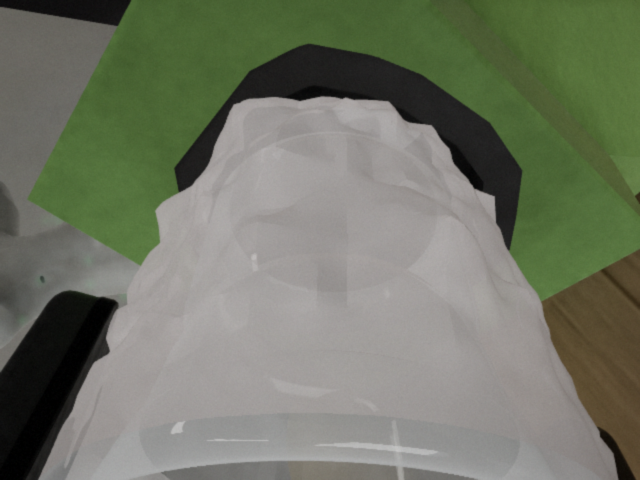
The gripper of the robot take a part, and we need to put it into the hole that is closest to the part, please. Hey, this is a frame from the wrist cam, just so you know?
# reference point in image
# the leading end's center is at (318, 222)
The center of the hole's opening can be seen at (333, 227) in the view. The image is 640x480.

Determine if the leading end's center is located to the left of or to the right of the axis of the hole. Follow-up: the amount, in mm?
3.0 mm left

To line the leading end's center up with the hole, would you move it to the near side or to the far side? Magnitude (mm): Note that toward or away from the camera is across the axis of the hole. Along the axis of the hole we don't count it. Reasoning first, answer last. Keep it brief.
Leading end at (318, 222), hole at (333, 227)
Gap along the axis ≈ 9.6 mm
Pushed straight in, it lands at (324, 193)
Its miss has a component of 32.6 px to the near side
Scale that way ≈ 3.84 px/mm
Offset = 32.6 / 3.84 = 8.5 mm
Answer: 8.5 mm to the far side

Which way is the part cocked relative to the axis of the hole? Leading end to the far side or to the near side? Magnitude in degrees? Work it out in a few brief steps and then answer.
If it were straight, the part would be seen about 39° from end-on
It's seen about 41° from end-on
Its back end leans 41 - 39 = 2° to the far side, so its leading end points to the near side
Answer: 2° to the near side

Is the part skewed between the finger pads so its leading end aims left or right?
left

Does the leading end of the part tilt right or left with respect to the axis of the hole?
left

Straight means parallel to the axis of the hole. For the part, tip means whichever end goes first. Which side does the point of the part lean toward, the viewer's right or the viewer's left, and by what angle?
The viewer's left, 5°

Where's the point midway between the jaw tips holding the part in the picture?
(332, 380)

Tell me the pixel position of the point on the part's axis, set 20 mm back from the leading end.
(313, 306)

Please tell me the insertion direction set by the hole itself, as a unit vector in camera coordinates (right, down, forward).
[0.11, -0.65, 0.75]

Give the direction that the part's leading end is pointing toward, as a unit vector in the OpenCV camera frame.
[0.03, -0.68, 0.73]

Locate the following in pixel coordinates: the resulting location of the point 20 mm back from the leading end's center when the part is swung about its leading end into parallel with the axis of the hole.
(303, 302)
